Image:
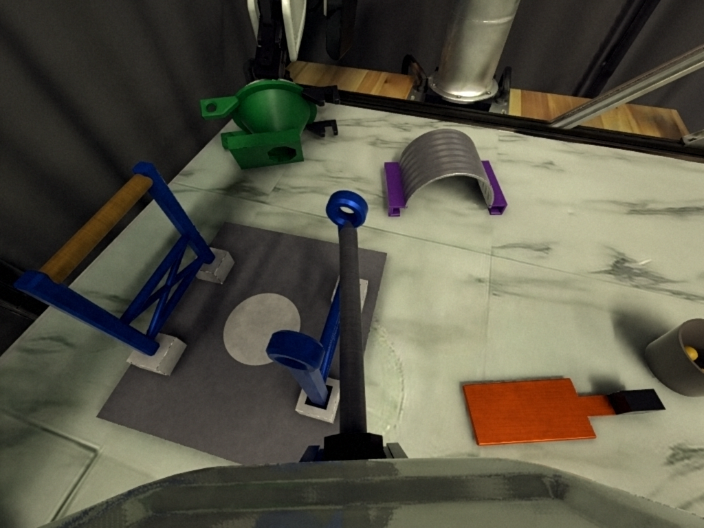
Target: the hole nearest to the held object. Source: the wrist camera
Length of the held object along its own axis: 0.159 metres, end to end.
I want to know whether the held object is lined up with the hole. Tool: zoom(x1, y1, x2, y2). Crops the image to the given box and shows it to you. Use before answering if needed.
zoom(290, 190, 390, 290)
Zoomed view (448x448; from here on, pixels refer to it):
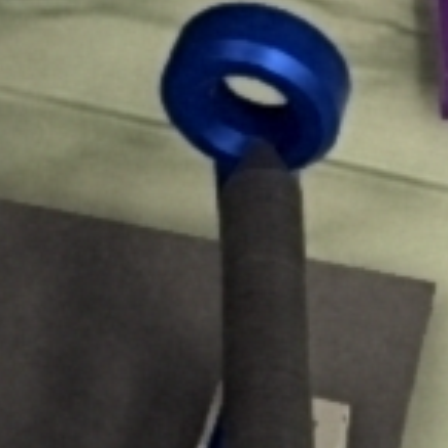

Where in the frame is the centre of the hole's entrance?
(245, 119)

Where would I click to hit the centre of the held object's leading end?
(260, 149)

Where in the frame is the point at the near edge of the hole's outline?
(257, 83)

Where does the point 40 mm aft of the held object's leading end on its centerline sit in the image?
(266, 367)

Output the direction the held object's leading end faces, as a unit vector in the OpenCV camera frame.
[-0.03, -0.81, 0.58]

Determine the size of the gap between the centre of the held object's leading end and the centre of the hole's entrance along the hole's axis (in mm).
2 mm

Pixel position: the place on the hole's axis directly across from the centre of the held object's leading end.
(242, 127)

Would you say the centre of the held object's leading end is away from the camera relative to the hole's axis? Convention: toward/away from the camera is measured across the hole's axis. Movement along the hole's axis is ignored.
Yes

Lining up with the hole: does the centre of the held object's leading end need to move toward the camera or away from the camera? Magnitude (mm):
Toward, 3 mm

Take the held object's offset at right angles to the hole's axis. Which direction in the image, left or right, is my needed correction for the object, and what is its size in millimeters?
Left, 4 mm

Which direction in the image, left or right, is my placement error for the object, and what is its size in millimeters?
Right, 4 mm

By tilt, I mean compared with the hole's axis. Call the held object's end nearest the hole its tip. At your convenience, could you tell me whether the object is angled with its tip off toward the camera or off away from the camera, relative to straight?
Away

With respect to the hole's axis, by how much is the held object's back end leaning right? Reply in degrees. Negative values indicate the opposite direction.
15

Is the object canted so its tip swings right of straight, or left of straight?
Left

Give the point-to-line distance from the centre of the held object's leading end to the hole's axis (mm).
5 mm
